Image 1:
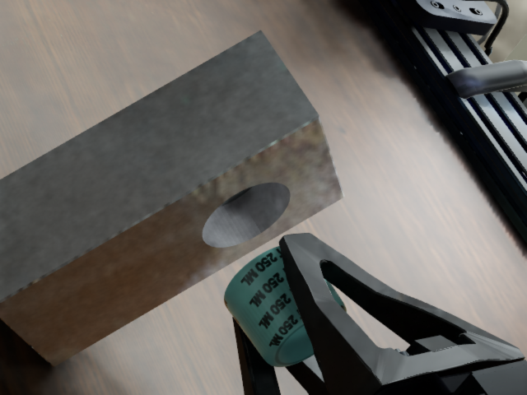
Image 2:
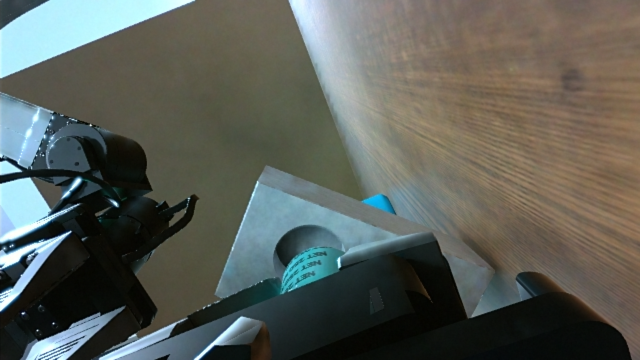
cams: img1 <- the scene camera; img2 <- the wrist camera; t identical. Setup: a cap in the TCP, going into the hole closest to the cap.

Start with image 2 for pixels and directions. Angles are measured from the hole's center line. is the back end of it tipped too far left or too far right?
left
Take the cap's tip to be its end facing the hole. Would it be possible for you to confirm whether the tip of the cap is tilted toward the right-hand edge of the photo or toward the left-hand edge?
It is tilted toward the right-hand edge.
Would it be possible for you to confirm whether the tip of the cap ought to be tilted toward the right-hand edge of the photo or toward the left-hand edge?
It ought to be tilted toward the left-hand edge.
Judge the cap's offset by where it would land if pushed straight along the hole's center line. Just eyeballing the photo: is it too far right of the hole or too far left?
It's too far right.
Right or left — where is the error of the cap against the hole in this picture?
Right
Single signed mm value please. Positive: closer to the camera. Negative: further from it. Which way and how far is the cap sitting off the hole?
-1.0
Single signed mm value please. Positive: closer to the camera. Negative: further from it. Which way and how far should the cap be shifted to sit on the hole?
1.0
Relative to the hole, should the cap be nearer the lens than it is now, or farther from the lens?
Nearer
